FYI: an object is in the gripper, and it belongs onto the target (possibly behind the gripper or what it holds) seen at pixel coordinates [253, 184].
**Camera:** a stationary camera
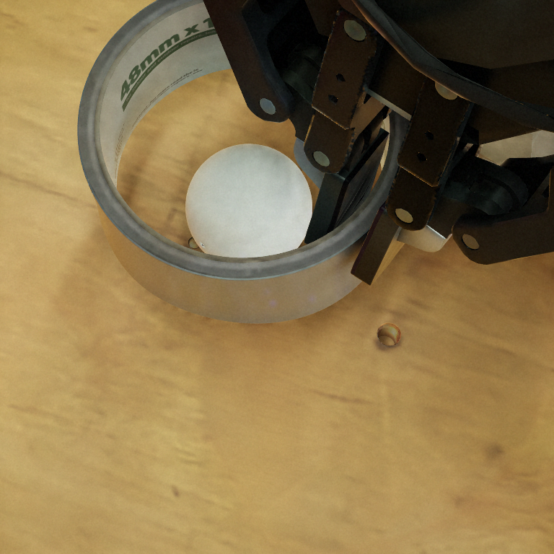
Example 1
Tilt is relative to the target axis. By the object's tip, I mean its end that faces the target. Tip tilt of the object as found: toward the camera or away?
As found, the tip is tilted 2° away from the camera.
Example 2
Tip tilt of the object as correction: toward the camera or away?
As correction, the tip should be tilted 2° toward the camera.
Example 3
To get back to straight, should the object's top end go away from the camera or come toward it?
Away
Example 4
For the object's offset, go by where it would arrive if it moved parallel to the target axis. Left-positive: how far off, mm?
1.3 mm
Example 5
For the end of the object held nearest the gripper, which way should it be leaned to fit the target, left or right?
right
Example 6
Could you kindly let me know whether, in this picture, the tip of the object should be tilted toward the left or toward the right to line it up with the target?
The tip should be tilted toward the left.
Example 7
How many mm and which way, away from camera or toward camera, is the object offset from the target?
1.5 mm toward the camera.
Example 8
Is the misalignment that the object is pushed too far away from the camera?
No
